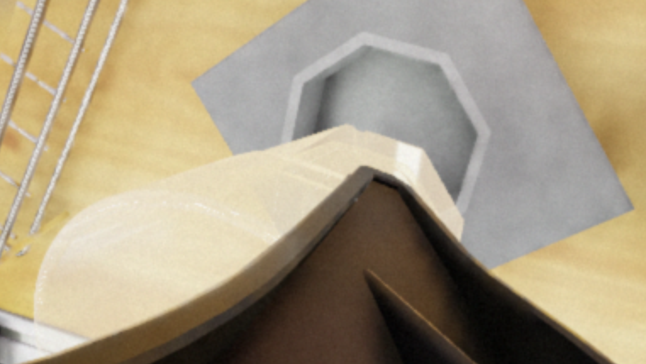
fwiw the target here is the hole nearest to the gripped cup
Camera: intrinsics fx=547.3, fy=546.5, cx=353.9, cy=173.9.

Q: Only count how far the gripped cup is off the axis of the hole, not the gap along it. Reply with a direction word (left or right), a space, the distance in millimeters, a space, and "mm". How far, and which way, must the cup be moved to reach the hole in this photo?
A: left 3.4 mm

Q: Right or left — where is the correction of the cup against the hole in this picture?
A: Left

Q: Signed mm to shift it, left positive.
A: 3.4 mm

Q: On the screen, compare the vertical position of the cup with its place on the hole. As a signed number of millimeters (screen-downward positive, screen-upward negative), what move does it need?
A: -19.9 mm

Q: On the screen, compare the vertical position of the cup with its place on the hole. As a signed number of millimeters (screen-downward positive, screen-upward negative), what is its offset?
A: +19.9 mm

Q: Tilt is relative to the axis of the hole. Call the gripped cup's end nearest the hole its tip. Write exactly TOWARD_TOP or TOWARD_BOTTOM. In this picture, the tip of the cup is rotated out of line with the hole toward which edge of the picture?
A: TOWARD_TOP

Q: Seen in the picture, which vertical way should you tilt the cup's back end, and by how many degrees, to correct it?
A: Up, 4°

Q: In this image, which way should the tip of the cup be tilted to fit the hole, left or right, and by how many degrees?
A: Left, 5 degrees

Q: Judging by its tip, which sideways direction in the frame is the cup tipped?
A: Right
